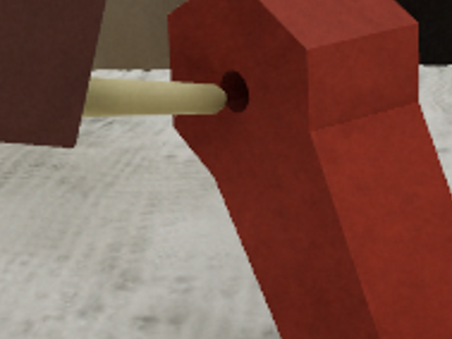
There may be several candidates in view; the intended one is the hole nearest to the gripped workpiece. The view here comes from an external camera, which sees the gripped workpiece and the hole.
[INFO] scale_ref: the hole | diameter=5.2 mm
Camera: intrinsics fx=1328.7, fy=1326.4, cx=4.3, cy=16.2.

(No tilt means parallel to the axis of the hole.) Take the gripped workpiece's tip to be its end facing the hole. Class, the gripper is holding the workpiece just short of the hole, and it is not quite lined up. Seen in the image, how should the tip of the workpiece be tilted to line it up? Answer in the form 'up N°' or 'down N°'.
up 13°
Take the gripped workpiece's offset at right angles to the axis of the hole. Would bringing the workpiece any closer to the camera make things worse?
No
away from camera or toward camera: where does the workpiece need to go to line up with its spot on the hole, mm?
toward camera, 2 mm
